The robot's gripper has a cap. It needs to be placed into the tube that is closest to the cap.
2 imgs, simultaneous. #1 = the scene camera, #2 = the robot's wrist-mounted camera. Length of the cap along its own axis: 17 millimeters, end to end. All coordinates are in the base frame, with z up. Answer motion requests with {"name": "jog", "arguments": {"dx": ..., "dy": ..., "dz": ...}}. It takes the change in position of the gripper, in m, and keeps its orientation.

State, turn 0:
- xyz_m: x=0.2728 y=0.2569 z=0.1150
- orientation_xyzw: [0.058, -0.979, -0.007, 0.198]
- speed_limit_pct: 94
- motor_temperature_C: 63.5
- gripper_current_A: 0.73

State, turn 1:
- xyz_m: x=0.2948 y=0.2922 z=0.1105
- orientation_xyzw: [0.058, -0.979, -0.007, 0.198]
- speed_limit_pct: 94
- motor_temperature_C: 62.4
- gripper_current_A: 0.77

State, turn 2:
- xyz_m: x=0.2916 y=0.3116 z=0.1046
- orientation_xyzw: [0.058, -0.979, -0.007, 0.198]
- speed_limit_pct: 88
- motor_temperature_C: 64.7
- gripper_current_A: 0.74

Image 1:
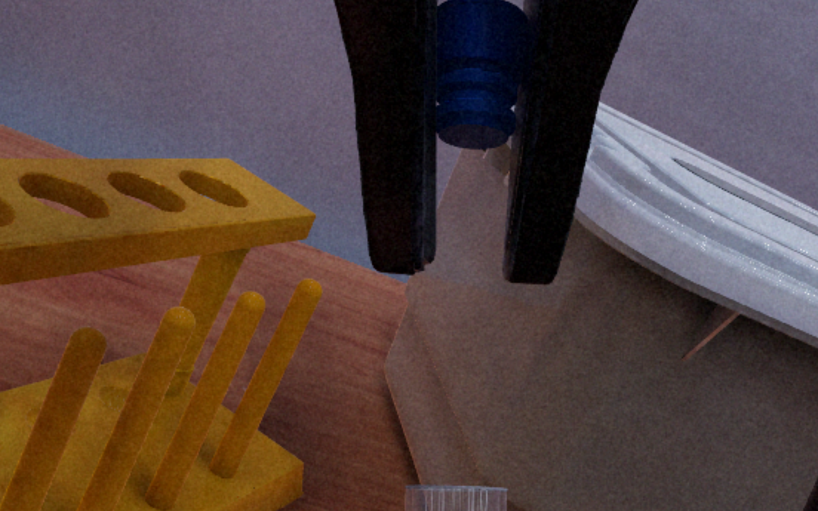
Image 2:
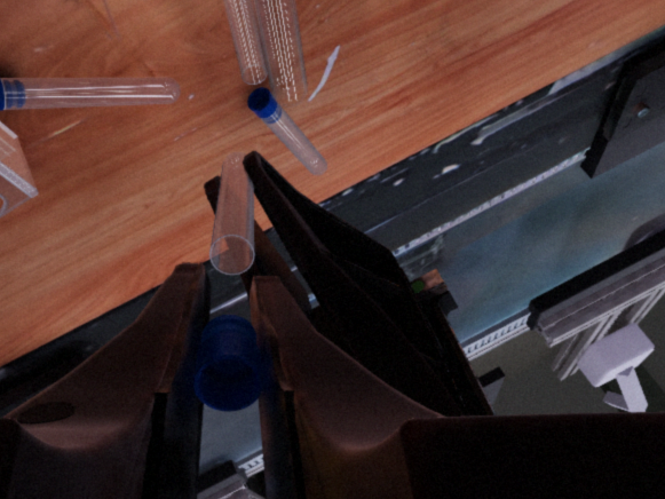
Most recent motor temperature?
64.7 C
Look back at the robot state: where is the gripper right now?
x=0.2916 y=0.3116 z=0.1046
